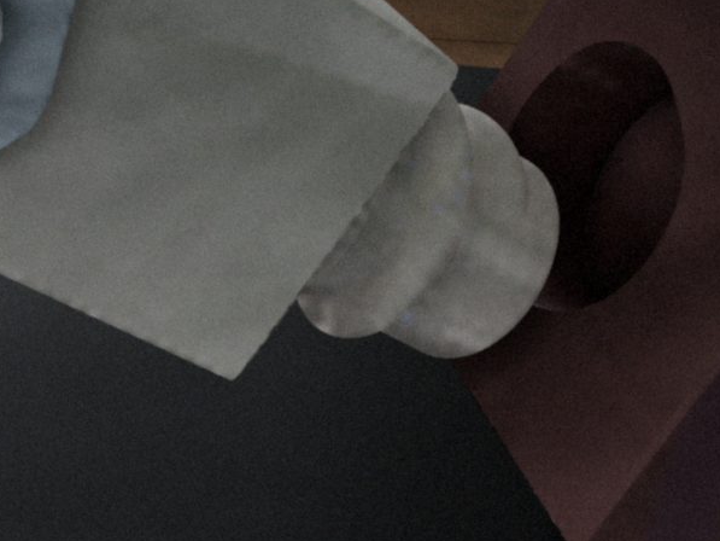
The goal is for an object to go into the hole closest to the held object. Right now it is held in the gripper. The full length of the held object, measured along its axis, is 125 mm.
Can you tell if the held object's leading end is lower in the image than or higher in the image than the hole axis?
lower

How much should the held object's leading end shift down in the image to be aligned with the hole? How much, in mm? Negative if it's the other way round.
-11.0

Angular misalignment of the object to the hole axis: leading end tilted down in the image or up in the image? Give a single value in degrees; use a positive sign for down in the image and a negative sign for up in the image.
7.0

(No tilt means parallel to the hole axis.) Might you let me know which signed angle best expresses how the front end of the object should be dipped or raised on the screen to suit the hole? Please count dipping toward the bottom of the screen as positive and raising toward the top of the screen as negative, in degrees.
-7.0°

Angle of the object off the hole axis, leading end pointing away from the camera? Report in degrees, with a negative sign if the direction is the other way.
1.9

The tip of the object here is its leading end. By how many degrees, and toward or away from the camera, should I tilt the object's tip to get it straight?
1.9 degrees, toward the camera.

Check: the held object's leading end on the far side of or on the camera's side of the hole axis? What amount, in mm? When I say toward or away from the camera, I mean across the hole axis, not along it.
far side, 5.1 mm

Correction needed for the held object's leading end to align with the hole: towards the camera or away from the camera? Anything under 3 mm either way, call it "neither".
towards
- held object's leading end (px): (477, 257)
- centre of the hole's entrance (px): (585, 172)
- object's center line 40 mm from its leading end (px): (145, 73)
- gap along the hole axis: 4.0 mm
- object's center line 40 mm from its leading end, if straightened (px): (114, 123)
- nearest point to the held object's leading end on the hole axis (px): (553, 159)
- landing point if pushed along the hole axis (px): (509, 269)
